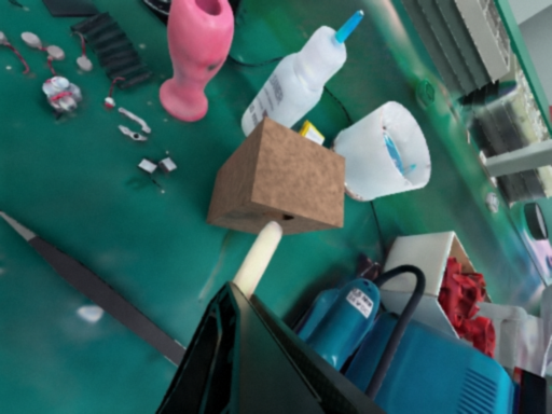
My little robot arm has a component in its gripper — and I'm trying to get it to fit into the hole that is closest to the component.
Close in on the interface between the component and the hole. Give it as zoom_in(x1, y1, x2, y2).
zoom_in(220, 180, 330, 290)
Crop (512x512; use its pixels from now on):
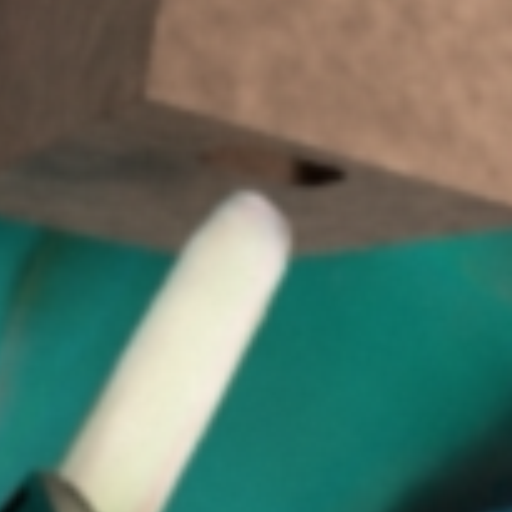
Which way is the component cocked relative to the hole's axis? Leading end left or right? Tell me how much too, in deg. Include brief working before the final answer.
Leading end at (264, 203)
30 mm back along its center line: (113, 472)
If it were straight, that would be at (225, 509)
The difference has a component of 114.9 px left
At about 10.55 px/mm, that's 114.9 / 10.55 = 10.9 mm
Its rear end leans asin(10.9 / 30) = 21° that way, so its leading end points right
Final answer: Right, 21°
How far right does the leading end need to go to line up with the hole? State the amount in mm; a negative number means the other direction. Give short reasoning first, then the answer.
Leading end at (264, 203), hole at (272, 166)
Gap along the axis ≈ 4.0 mm
Pushed straight in, it lands at (268, 166)
Its miss has a component of 3.9 px left
Scale that way ≈ 9.49 px/mm
Offset = 3.9 / 9.49 = 0.4 mm
Final answer: 0.4
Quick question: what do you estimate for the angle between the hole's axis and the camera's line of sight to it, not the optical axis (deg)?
76°
